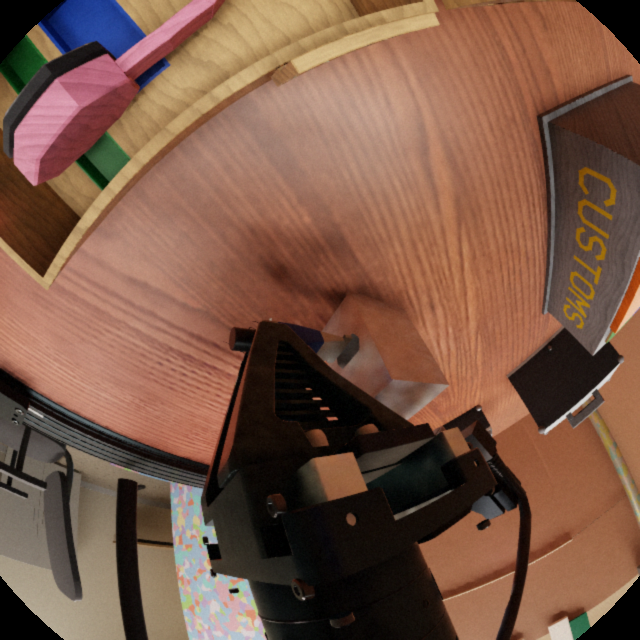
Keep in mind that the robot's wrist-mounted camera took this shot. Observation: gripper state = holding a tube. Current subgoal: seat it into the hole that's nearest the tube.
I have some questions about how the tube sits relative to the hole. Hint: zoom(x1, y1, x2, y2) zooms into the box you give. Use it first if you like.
zoom(200, 210, 420, 430)
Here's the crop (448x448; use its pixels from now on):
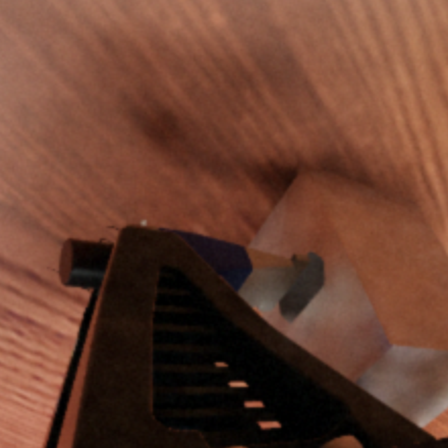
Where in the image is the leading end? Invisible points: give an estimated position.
(289, 284)
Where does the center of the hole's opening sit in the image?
(300, 287)
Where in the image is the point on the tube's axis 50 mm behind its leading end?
(122, 268)
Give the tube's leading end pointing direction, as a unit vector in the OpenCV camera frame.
[0.83, 0.13, 0.55]
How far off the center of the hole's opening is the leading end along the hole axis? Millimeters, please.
4.3 mm
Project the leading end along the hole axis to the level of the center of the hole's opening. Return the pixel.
(301, 286)
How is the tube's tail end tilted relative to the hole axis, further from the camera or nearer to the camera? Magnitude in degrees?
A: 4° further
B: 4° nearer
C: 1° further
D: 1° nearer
B
